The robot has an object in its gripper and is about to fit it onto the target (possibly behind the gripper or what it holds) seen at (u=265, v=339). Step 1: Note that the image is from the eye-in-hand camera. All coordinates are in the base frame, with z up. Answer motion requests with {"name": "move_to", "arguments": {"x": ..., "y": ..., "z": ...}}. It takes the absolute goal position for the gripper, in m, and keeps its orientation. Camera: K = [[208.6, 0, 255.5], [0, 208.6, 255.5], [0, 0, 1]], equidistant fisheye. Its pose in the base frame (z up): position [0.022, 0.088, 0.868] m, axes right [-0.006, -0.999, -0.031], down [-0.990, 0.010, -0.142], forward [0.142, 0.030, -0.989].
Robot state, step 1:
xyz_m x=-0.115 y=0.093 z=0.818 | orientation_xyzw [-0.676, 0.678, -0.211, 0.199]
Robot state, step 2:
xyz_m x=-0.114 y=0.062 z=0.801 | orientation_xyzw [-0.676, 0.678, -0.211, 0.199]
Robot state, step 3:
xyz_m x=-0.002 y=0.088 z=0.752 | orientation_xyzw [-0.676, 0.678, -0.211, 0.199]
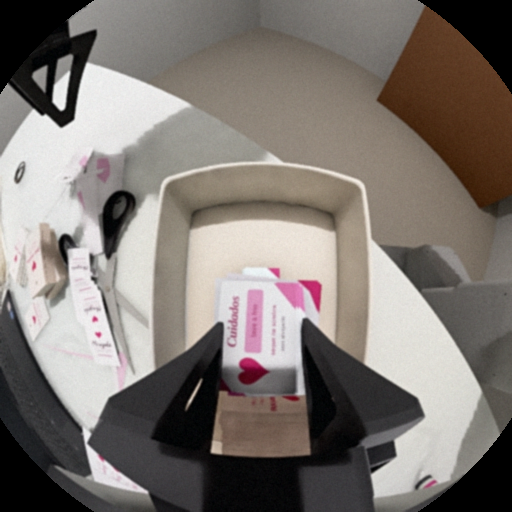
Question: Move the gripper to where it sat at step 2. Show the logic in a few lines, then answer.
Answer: Now at x=-0.002 y=0.088 z=0.752
Move by x=-0.112 y=-0.026 z=0.049
x: -0.002 - 0.112 = -0.114
y: 0.088 - 0.026 = 0.062
z: 0.752 + 0.049 = 0.801
Answer: {"name": "move_to", "arguments": {"x": -0.114, "y": 0.062, "z": 0.801}}
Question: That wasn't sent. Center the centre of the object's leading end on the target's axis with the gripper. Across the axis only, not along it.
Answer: {"name": "move_to", "arguments": {"x": -0.008, "y": 0.089, "z": 0.752}}
